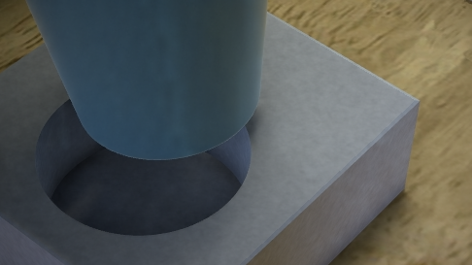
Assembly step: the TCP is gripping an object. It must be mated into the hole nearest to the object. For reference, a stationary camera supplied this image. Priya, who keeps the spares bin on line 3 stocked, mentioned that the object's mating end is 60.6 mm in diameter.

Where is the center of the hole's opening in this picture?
(144, 150)
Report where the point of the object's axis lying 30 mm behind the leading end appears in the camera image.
(155, 18)
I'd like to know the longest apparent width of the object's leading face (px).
180 px
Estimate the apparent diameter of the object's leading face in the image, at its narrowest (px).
116 px
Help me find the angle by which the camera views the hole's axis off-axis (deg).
41.8 degrees
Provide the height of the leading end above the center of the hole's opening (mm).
5 mm
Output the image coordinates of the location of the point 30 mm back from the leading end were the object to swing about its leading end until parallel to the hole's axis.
(166, 24)
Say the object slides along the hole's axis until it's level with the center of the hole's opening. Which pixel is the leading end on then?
(170, 112)
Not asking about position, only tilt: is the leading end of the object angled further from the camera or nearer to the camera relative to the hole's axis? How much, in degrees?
nearer, 5.4 degrees
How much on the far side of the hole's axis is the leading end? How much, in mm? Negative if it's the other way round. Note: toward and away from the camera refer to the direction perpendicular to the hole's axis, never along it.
15
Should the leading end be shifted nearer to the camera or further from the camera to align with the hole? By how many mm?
nearer, 15 mm
